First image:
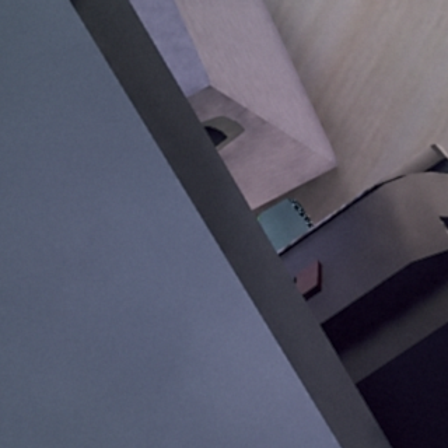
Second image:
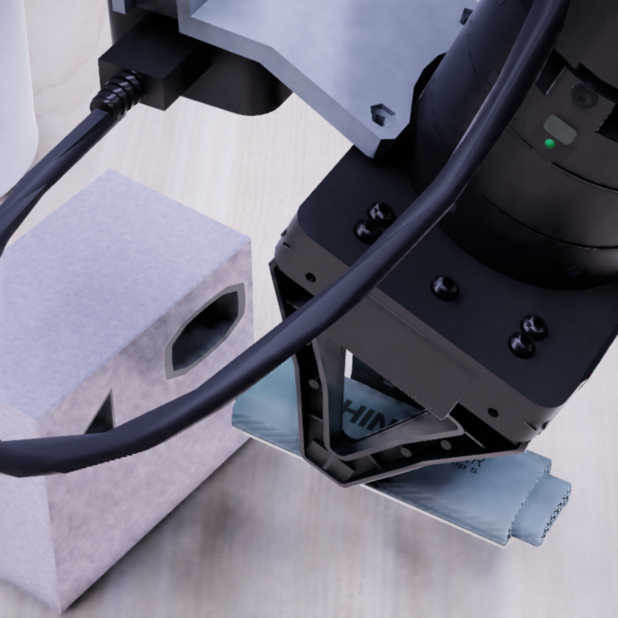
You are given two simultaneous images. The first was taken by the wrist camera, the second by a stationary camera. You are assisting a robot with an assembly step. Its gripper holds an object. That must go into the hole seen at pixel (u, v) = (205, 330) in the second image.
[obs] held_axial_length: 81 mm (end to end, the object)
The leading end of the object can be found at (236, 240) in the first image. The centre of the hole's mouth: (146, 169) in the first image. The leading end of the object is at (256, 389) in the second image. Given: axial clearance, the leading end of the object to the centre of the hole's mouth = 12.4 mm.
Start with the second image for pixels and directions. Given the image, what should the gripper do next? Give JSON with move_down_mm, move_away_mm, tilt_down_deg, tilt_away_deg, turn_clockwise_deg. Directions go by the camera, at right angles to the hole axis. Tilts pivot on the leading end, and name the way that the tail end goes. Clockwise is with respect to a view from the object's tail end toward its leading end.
{"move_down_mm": -7.0, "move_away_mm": -14.3, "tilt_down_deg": 5, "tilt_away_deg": -7, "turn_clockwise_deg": 0}
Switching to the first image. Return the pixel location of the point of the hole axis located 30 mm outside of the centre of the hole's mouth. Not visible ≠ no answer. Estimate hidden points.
(225, 351)
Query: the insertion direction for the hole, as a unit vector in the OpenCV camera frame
[-0.42, -0.90, 0.12]
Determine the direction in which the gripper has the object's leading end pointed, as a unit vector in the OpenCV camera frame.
[-0.55, -0.83, 0.09]
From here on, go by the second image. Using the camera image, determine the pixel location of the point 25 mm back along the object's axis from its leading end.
(345, 427)
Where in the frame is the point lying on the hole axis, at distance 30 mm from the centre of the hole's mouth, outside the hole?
(304, 381)
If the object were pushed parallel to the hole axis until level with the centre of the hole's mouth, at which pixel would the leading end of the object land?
(216, 368)
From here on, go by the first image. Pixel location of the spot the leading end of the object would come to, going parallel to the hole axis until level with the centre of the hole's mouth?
(206, 174)
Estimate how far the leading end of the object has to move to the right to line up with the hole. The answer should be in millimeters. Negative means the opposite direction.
-8.3
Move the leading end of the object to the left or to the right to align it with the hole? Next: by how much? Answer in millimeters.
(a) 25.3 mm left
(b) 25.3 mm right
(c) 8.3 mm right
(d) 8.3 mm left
d
